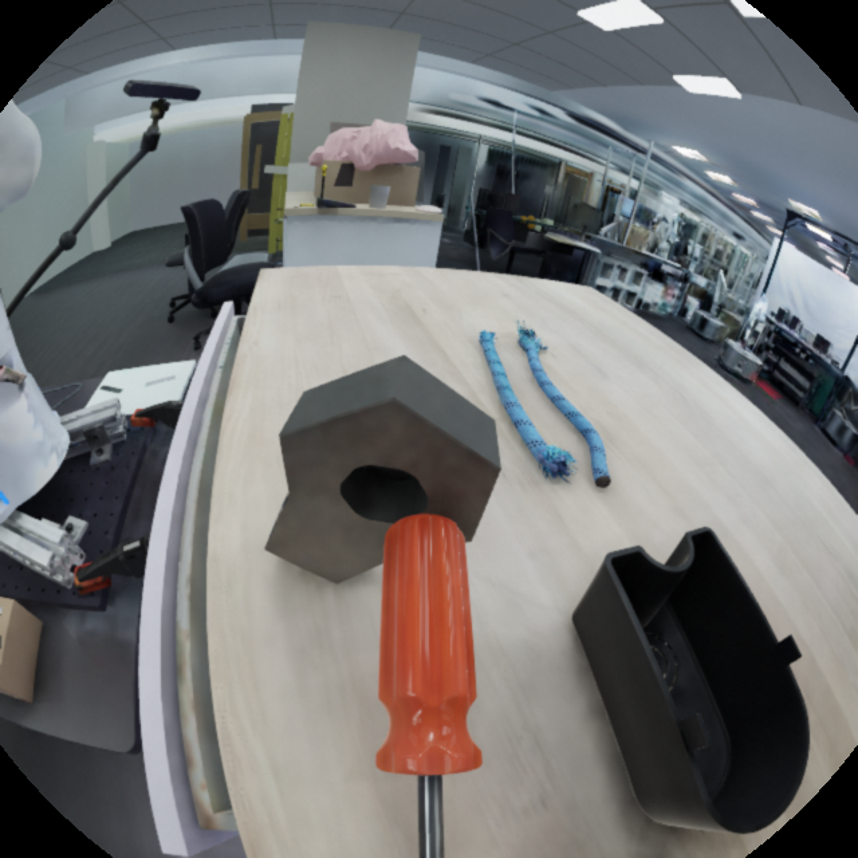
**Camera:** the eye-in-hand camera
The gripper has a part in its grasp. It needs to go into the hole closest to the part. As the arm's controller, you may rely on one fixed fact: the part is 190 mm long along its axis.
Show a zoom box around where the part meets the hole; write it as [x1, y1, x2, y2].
[200, 400, 650, 850]
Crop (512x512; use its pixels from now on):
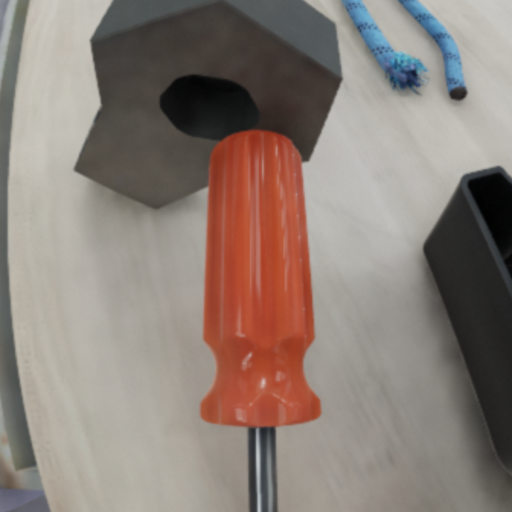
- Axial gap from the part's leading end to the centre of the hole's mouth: 7.7 mm
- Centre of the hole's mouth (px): (209, 110)
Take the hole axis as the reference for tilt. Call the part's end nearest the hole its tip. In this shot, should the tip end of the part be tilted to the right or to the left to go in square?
It should be tilted to the right.
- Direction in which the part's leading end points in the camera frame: [-0.02, -0.68, 0.73]
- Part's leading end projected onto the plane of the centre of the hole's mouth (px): (257, 130)
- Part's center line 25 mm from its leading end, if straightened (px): (249, 215)
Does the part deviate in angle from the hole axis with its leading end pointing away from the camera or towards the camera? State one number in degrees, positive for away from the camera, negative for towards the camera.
-4
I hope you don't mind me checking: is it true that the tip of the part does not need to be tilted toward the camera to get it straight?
Yes
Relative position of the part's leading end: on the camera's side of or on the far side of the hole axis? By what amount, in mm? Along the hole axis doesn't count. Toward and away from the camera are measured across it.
6.8 mm to the far side
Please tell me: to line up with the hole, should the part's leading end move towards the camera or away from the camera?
Towards
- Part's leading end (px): (255, 148)
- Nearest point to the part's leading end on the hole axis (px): (205, 128)
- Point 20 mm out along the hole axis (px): (199, 160)
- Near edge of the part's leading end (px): (260, 126)
